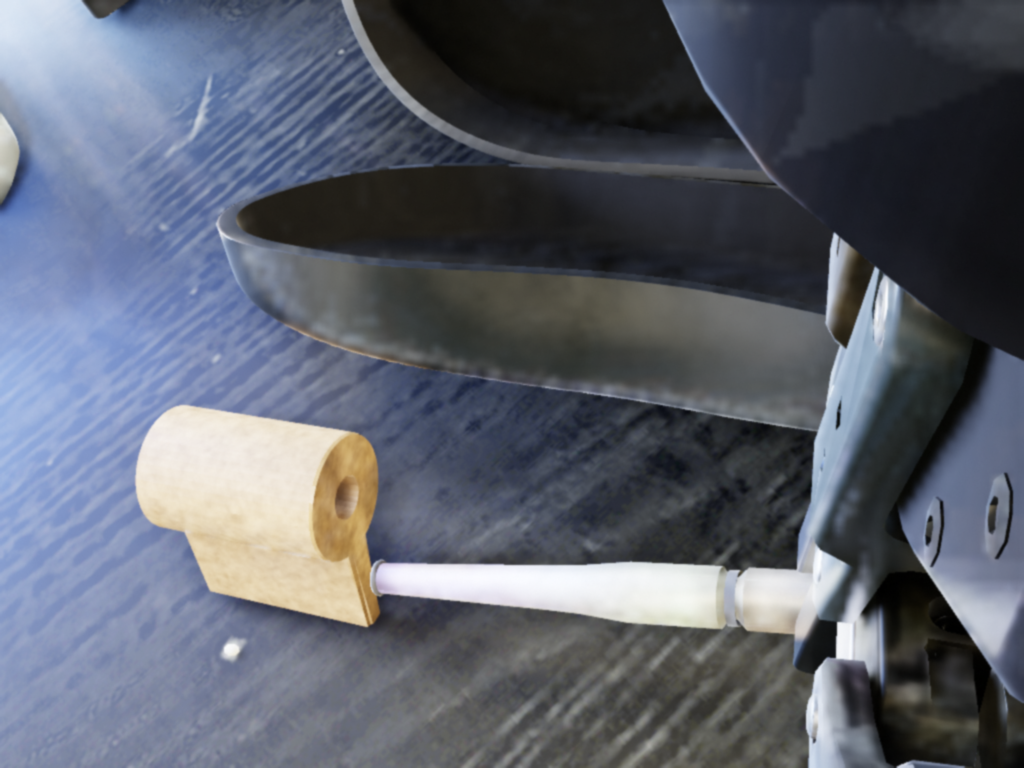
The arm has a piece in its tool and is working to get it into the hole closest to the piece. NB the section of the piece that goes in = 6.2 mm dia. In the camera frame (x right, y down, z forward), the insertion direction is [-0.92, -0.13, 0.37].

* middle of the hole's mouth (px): (346, 497)
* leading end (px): (378, 577)
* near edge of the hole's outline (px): (335, 494)
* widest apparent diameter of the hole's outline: 46 px
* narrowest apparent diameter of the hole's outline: 22 px
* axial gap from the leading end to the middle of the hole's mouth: 10.0 mm
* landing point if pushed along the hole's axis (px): (327, 567)
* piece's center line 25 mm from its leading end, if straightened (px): (513, 606)
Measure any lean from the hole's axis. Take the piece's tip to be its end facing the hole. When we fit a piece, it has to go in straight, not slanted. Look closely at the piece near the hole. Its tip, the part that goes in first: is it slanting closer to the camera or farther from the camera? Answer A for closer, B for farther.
B
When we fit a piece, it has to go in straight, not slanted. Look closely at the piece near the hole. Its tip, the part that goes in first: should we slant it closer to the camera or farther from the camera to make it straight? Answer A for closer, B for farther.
A
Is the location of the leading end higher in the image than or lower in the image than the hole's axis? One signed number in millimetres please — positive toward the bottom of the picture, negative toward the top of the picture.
+12.3
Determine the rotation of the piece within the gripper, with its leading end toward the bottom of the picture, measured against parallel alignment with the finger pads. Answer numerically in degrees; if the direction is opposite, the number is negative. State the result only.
0
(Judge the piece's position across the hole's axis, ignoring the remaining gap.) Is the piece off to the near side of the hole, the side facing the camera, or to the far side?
near
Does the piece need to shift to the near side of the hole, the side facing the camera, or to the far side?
far
